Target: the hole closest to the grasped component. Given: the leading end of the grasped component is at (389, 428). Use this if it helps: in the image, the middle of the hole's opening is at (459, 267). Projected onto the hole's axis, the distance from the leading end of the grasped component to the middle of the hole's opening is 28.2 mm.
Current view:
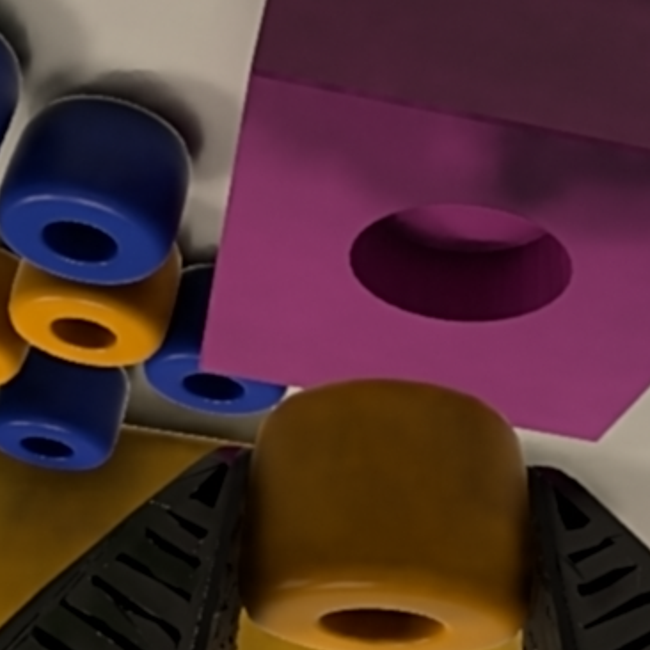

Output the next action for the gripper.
Swing the grasped component's back end 3° left, pivoting on its leading end. Move the grasped component 0.007 m right and 0.014 m to the far side. Then slide it straight in.
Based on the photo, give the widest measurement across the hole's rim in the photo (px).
223
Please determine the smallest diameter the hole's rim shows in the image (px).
116
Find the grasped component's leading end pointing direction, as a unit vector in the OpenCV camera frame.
[0.06, -0.75, 0.65]
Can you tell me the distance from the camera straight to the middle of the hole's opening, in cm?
14.3 cm
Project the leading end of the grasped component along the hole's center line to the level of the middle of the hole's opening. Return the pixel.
(409, 204)
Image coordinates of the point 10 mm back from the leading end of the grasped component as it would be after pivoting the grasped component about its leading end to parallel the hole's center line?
(381, 526)
